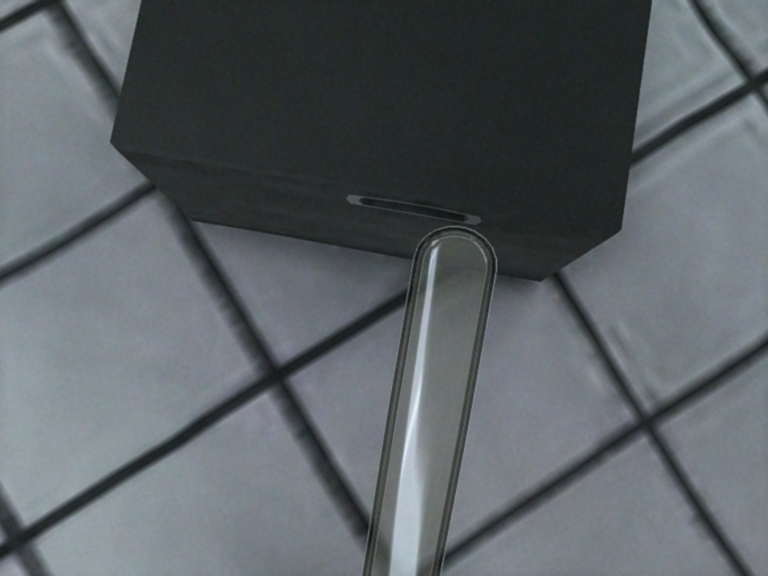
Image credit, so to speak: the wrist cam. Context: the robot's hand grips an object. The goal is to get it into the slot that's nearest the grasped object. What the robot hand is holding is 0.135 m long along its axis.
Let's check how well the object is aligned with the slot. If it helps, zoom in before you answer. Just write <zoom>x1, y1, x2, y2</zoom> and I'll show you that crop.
<zoom>190, 150, 560, 520</zoom>
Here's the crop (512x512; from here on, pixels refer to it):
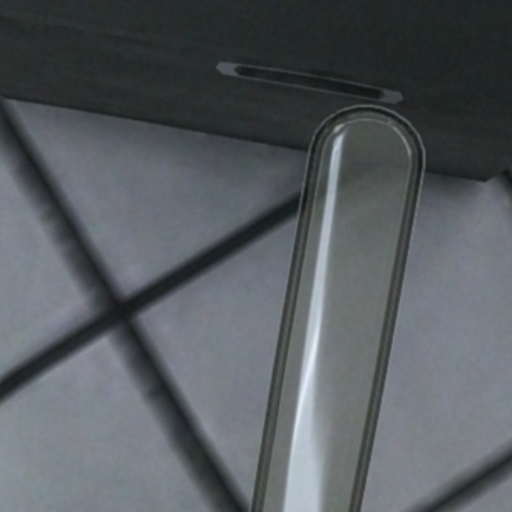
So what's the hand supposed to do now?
Tilt the object's rear end 11 degrees nearer to the camera, pivoting on its leading end. Shift the object 6.1 mm to the left and 3.5 mm nearer to the camera. Then slide it straight in.
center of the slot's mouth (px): [309, 82]
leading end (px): [375, 106]
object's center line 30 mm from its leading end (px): [320, 429]
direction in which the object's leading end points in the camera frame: [0.16, -0.98, -0.06]
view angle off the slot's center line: 77 degrees
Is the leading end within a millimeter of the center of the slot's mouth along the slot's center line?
yes
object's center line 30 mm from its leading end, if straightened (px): [321, 441]
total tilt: 11 degrees
